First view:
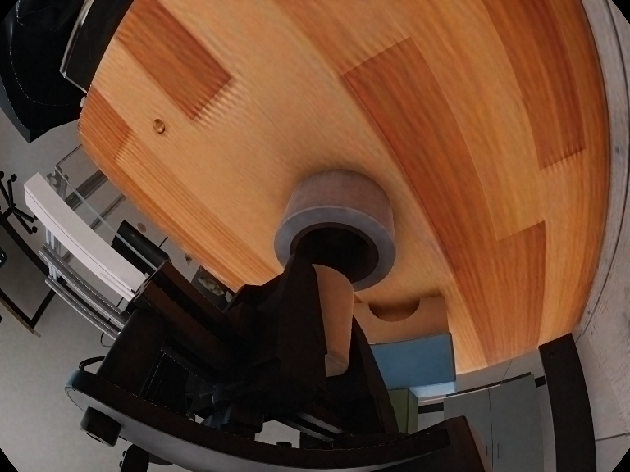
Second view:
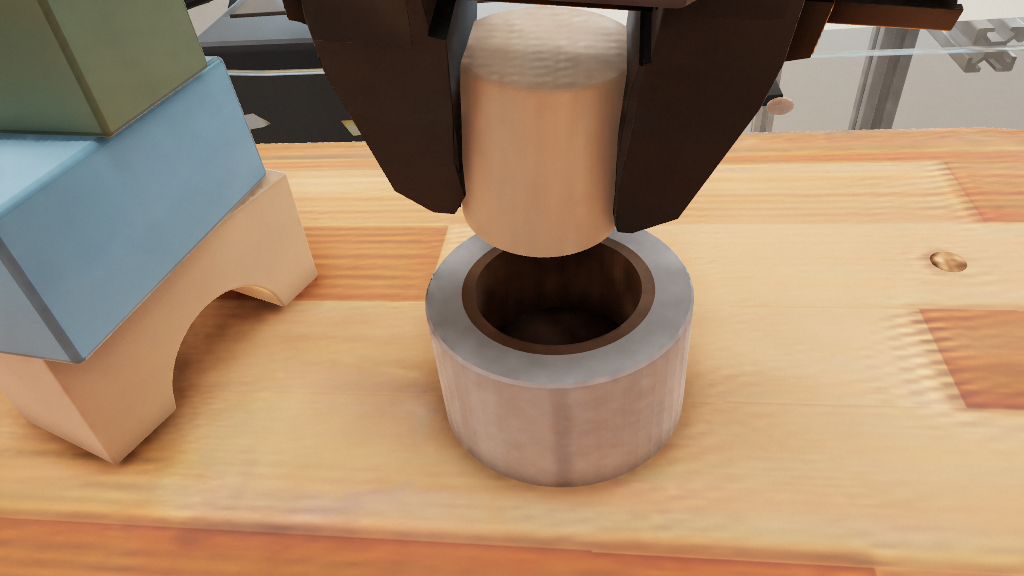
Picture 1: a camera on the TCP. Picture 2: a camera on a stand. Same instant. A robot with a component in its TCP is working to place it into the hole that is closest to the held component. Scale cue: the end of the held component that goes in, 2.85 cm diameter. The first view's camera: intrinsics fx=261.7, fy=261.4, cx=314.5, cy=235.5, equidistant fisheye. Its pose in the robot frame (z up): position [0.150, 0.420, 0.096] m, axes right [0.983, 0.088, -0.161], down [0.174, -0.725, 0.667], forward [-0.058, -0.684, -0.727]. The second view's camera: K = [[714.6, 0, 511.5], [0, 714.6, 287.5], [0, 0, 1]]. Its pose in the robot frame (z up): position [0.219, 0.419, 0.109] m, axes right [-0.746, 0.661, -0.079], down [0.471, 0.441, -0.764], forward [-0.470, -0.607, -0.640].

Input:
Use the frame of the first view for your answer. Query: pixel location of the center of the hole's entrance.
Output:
(333, 257)
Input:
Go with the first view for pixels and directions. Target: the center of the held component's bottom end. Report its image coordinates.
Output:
(316, 290)
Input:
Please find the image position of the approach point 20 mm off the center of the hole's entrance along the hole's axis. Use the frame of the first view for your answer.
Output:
(326, 300)
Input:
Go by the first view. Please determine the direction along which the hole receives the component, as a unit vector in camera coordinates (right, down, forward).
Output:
[0.16, -0.67, 0.73]
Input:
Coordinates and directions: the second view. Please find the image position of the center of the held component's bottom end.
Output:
(541, 206)
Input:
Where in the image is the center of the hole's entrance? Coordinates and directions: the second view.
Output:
(557, 285)
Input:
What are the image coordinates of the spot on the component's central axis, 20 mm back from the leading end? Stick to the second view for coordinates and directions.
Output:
(544, 106)
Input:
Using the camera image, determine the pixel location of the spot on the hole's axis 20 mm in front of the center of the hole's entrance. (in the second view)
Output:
(552, 191)
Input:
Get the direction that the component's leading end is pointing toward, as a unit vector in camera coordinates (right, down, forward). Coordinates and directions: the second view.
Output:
[0.01, 0.72, 0.69]
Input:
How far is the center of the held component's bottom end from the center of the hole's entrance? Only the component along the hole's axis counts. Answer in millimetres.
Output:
12 mm
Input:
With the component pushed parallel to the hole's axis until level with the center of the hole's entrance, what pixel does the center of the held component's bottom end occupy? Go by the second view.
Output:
(544, 258)
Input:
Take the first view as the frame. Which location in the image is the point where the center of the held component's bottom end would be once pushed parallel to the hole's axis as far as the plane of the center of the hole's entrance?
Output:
(321, 267)
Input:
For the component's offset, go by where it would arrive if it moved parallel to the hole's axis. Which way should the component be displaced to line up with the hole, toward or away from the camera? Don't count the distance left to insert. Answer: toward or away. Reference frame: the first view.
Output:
toward
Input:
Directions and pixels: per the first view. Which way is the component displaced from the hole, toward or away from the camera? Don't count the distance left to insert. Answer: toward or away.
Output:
away
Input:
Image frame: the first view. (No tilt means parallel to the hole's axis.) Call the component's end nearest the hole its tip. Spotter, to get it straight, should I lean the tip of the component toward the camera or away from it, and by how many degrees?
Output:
Toward the camera, 6°
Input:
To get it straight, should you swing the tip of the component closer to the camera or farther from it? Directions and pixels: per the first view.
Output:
closer
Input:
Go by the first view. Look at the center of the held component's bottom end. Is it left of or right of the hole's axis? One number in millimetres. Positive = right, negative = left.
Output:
-4
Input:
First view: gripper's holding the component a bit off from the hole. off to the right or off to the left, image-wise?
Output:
to the left
